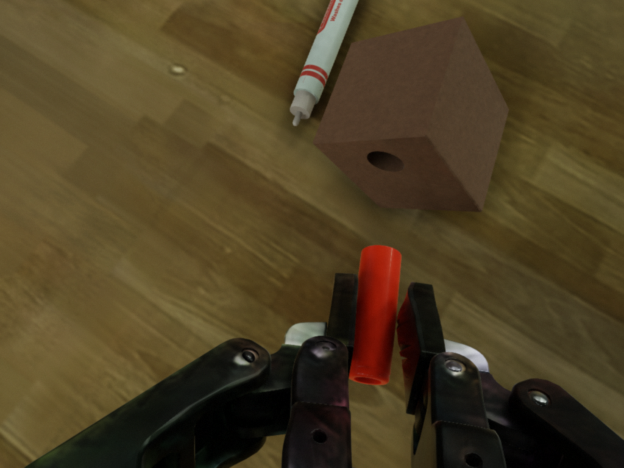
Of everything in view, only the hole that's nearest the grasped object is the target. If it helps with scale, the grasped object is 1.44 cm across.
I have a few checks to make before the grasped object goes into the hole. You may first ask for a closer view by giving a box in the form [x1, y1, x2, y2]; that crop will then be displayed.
[230, 100, 550, 420]
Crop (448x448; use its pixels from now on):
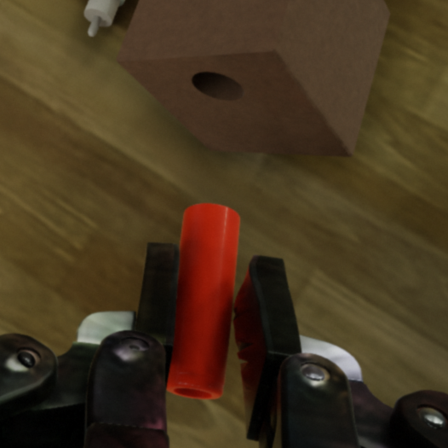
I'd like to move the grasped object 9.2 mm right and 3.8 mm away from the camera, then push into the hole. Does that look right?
No. That move goes the wrong way. Tilt the grasped object's back end 10 deg left and 10 deg away from the camera, pivoting on its leading end. Shift the grasped object 9.2 mm left and 3.8 mm away from the camera. Then guide it straight in.
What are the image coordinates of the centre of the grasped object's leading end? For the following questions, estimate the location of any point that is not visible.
(211, 215)
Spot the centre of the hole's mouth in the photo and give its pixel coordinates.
(217, 86)
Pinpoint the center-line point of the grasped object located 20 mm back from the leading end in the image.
(203, 289)
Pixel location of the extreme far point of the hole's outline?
(214, 98)
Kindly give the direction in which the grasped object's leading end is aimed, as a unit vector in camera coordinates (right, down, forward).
[0.16, -0.88, 0.45]
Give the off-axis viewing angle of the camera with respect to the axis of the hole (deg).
63 deg
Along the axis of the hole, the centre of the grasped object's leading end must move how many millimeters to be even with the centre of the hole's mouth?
37.3 mm
